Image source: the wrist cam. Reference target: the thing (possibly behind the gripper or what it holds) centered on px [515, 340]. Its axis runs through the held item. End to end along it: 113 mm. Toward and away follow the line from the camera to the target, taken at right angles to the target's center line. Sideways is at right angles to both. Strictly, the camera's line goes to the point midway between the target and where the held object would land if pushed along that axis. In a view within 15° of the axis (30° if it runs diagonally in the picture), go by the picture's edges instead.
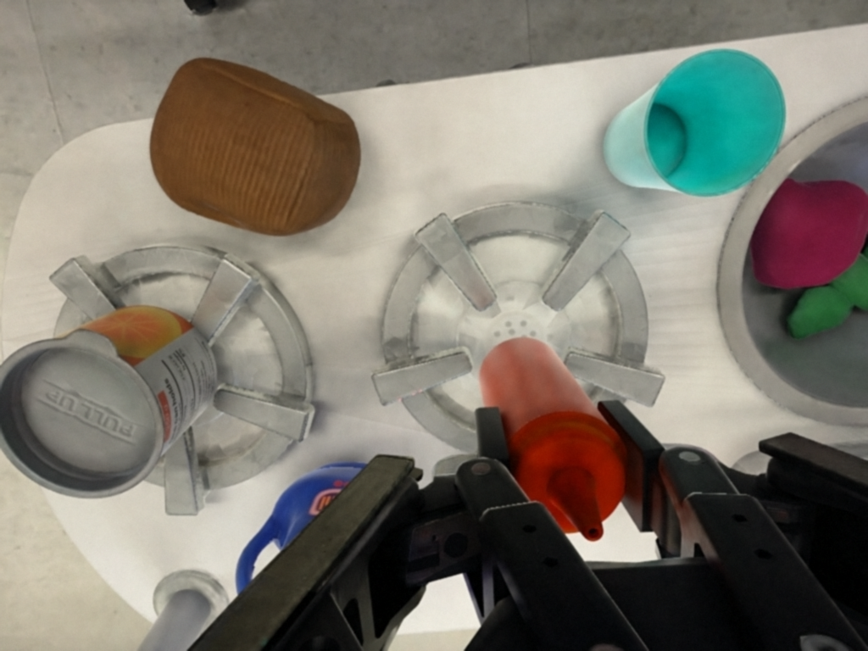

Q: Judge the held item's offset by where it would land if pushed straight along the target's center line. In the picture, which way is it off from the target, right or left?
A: left

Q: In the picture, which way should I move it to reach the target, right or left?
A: right

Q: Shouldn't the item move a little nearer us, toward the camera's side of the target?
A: Yes
